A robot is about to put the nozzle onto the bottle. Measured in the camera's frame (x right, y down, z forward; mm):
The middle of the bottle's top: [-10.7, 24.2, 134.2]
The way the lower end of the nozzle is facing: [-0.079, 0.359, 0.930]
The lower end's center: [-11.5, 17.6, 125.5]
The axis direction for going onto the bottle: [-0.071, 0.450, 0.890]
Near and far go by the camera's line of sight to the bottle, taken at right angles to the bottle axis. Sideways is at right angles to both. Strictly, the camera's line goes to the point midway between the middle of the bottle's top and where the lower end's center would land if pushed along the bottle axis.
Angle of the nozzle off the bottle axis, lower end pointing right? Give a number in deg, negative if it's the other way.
0
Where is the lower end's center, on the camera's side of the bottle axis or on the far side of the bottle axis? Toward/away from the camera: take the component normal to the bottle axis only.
Far side
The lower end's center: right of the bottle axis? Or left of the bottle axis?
Left
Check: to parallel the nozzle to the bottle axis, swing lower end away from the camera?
No
